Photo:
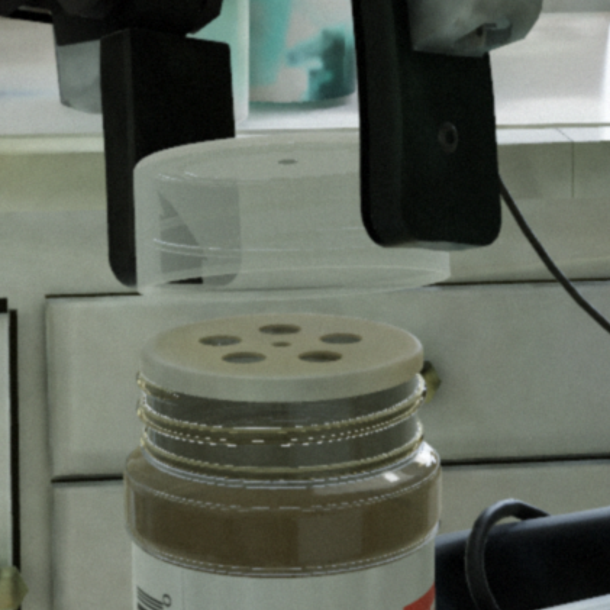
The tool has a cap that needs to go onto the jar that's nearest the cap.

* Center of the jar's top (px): (281, 342)
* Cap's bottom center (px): (294, 285)
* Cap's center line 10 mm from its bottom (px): (290, 214)
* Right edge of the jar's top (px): (424, 340)
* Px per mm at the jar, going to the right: 7.2
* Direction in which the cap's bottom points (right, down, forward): [0.05, 0.98, -0.17]
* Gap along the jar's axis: 7.4 mm
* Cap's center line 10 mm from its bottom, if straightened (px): (293, 214)
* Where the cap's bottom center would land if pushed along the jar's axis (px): (294, 336)
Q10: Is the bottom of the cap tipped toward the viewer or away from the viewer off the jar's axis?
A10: Toward
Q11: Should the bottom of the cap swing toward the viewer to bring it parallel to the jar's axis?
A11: No
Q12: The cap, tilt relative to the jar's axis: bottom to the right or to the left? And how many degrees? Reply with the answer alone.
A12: 2 deg right
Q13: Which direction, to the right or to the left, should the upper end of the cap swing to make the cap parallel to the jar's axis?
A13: Right
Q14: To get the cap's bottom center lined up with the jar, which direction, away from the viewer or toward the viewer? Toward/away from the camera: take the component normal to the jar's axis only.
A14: Toward
